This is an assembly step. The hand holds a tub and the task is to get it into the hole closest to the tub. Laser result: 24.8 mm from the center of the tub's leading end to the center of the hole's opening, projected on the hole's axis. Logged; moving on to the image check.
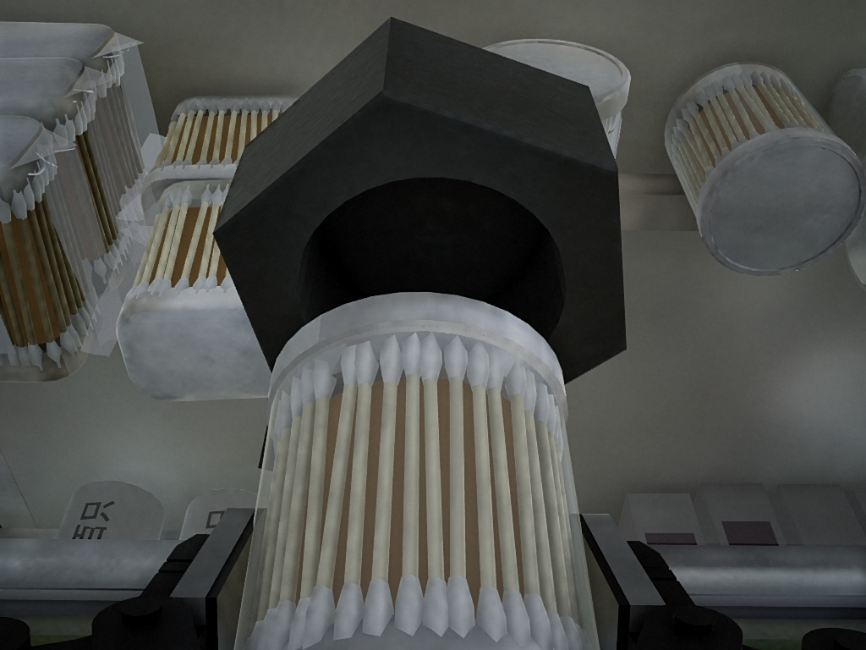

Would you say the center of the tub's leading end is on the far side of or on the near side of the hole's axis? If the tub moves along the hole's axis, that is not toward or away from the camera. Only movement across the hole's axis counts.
far side

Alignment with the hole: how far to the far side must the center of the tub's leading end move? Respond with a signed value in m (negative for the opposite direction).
-0.006

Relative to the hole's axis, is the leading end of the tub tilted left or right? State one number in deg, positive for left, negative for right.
1
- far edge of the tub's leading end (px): [417, 476]
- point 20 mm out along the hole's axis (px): [431, 355]
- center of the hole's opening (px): [431, 296]
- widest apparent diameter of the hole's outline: 270 px
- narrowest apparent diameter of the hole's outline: 215 px
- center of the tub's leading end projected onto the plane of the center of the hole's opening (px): [418, 317]
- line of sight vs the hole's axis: 37°
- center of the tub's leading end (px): [417, 393]

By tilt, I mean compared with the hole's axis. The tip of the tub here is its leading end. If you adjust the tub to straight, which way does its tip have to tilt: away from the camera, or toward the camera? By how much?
Away from the camera, 6 degrees

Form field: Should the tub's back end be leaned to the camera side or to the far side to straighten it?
The back end should be leaned 6° to the camera side.
